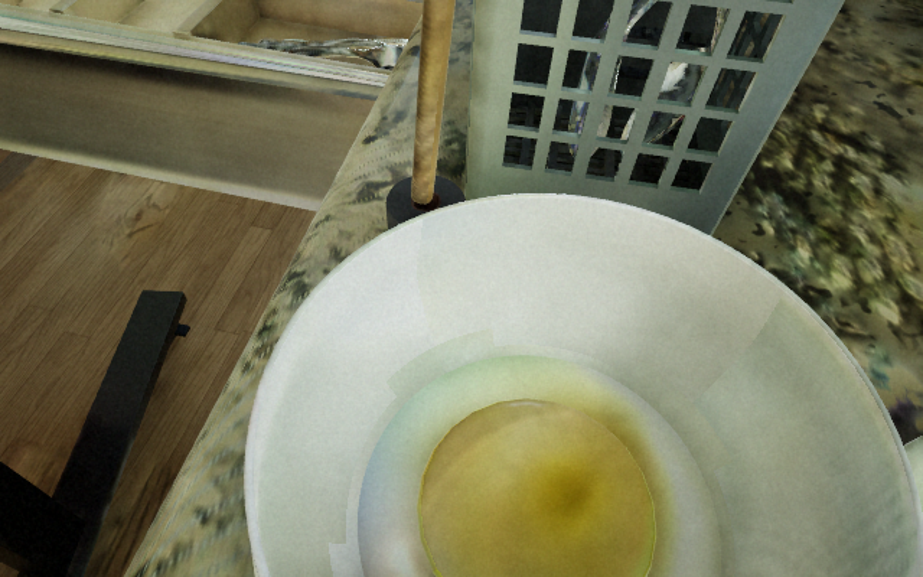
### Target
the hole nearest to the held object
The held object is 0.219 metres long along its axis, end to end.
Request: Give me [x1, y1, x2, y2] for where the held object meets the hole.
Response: [300, 40, 540, 280]
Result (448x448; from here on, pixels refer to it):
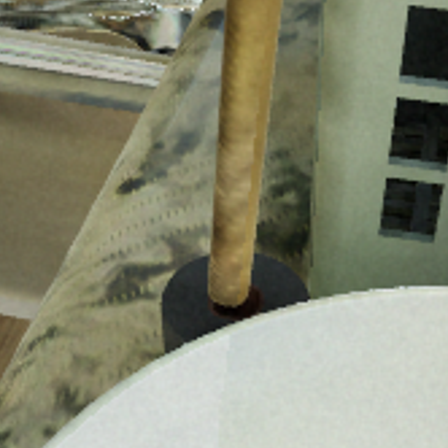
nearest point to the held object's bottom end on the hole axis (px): [235, 245]
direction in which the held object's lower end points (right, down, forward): [-0.11, 0.46, 0.88]
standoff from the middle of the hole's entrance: 10.0 mm
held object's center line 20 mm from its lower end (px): [237, 185]
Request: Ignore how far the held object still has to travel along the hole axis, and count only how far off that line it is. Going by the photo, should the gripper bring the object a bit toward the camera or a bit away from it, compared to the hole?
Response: A bit away from the camera, 9.0 mm.
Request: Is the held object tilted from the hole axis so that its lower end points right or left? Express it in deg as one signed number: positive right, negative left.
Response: -3.5
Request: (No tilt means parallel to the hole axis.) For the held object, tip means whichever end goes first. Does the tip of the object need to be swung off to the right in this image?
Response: Yes.
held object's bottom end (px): [228, 292]
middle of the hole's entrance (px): [236, 300]
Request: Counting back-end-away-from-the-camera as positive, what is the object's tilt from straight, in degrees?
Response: -10.7 degrees
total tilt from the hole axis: 11.2°
